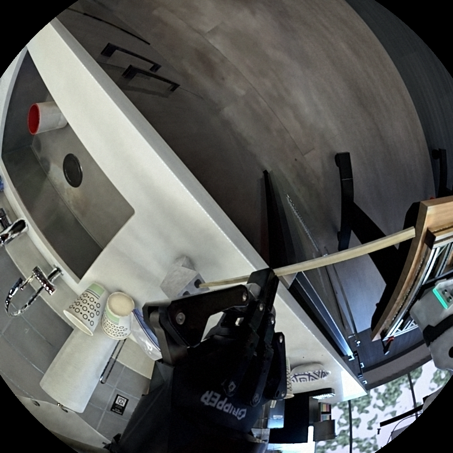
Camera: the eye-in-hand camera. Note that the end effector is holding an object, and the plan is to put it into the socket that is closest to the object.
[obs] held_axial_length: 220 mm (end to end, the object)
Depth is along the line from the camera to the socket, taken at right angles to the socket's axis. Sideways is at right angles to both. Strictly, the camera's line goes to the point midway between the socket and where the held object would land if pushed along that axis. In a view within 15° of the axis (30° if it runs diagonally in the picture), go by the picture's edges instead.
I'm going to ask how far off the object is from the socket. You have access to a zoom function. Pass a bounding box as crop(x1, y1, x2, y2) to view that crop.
crop(150, 230, 250, 330)
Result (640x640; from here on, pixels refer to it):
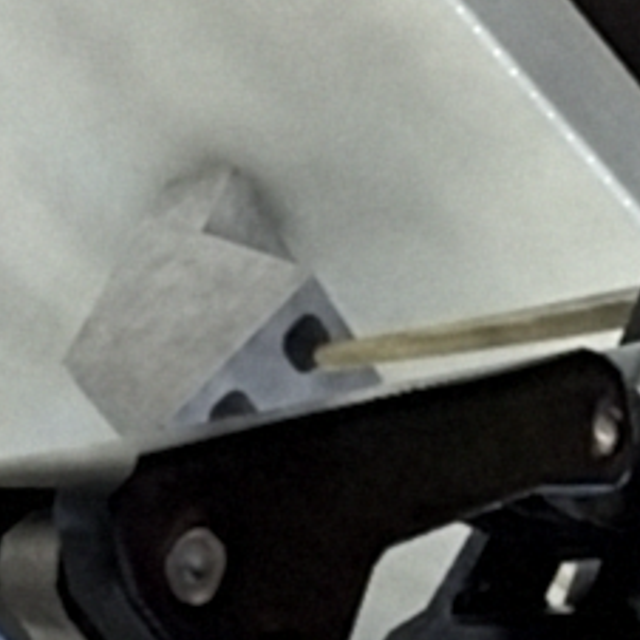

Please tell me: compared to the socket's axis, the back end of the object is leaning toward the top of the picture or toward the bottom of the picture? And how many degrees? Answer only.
Up, 18°

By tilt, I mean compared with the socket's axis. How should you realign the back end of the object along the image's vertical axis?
Tilt it down

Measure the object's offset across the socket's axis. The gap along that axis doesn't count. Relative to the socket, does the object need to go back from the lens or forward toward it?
Forward toward the lens, 3.3 mm.

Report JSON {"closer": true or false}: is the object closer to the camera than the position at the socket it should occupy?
{"closer": false}
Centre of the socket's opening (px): [307, 343]
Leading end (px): [324, 357]
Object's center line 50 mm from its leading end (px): [520, 328]
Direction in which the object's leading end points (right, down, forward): [-0.72, 0.31, 0.62]
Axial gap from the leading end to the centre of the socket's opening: 2.4 mm
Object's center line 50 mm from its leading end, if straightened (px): [520, 431]
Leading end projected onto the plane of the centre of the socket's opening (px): [317, 354]
